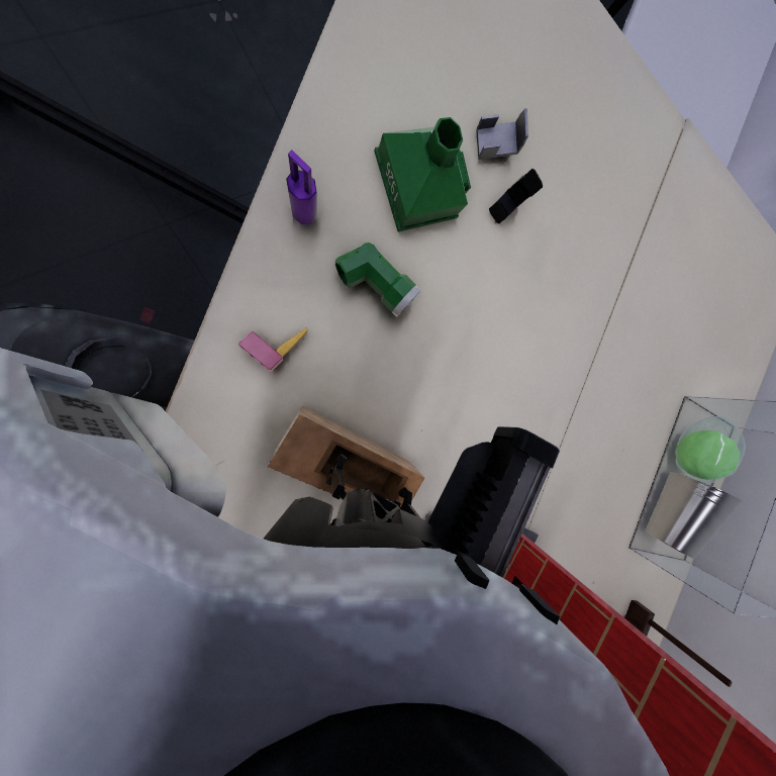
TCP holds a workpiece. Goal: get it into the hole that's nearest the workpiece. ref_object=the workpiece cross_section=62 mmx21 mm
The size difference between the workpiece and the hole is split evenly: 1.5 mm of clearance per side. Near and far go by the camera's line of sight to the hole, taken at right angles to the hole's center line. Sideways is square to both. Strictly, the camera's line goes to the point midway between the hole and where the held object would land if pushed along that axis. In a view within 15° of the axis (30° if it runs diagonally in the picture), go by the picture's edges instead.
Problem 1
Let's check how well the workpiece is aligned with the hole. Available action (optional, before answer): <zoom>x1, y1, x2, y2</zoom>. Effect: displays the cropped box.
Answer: <zoom>260, 390, 430, 560</zoom>
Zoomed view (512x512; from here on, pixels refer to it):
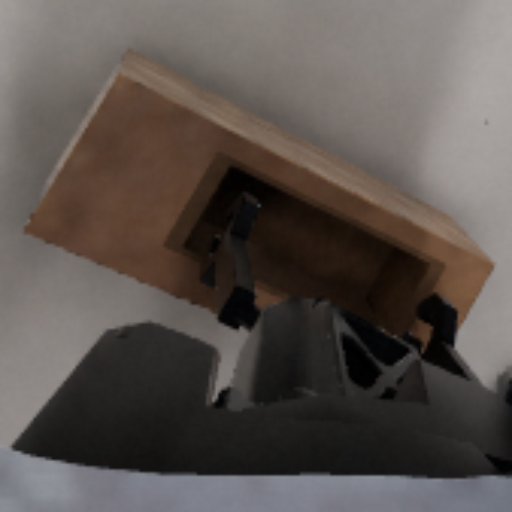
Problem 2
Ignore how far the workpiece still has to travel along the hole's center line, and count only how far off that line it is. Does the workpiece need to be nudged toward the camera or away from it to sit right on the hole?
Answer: Toward it
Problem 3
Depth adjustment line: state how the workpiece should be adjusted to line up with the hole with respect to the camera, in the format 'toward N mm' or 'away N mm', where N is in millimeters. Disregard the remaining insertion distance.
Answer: toward 3.6 mm
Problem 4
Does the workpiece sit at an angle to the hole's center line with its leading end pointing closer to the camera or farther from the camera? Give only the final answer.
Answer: Farther
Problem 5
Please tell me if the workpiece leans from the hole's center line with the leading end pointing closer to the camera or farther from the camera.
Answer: Farther
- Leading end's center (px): (324, 276)
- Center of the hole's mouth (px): (313, 255)
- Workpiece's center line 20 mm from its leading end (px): (337, 304)
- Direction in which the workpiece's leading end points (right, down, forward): [-0.24, 0.05, 0.97]
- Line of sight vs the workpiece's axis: 20°
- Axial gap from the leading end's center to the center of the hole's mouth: 5.9 mm
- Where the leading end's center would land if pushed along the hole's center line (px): (319, 266)
